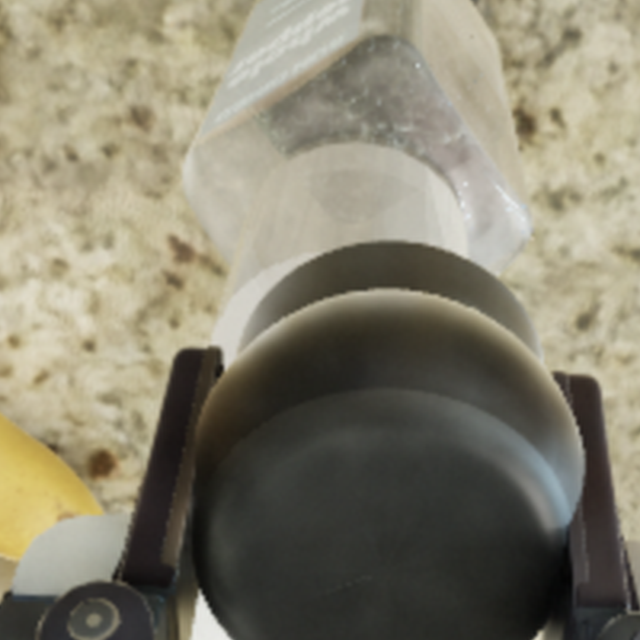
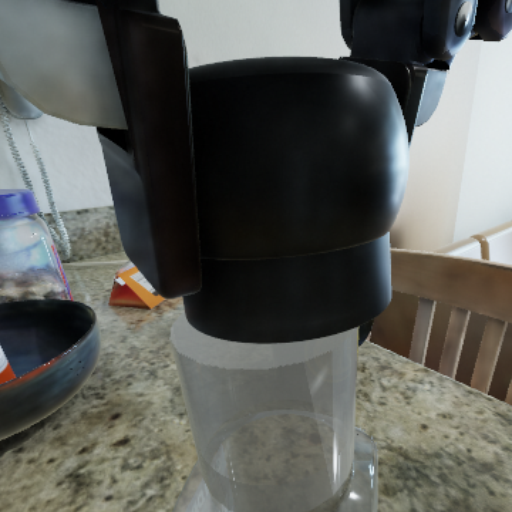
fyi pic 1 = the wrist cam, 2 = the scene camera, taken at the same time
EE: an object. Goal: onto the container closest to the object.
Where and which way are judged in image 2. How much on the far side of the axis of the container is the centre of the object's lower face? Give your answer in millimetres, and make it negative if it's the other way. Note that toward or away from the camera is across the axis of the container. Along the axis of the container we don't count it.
4
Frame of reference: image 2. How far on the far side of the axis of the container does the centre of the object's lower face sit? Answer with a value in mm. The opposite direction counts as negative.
4
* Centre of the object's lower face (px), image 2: [289, 297]
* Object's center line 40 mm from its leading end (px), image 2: [269, 104]
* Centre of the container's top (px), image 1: [344, 367]
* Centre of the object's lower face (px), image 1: [390, 379]
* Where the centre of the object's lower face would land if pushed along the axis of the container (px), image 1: [390, 369]
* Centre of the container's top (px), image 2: [266, 317]
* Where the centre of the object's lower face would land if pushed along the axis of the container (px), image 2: [290, 307]
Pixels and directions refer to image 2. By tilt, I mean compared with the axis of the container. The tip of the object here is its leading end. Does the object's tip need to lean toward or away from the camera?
It needs to lean away from the camera.
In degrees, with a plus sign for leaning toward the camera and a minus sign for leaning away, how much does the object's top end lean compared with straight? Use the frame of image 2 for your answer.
-2.5°
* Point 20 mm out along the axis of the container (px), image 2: [257, 229]
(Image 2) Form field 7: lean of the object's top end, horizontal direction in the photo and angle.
Left, 2.0°
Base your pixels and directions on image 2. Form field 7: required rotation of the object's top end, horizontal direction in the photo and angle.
Right, 2.0°
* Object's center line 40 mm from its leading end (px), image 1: [384, 552]
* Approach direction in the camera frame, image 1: [-0.04, -0.42, 0.91]
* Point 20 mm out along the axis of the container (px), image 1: [336, 448]
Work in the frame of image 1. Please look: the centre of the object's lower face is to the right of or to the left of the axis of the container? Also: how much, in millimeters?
Right, 7 mm
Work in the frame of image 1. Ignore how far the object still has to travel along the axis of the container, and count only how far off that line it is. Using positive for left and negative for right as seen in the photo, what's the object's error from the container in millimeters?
-7 mm
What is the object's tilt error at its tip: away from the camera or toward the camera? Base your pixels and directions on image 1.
The tip is off by 3.2° away from the camera.
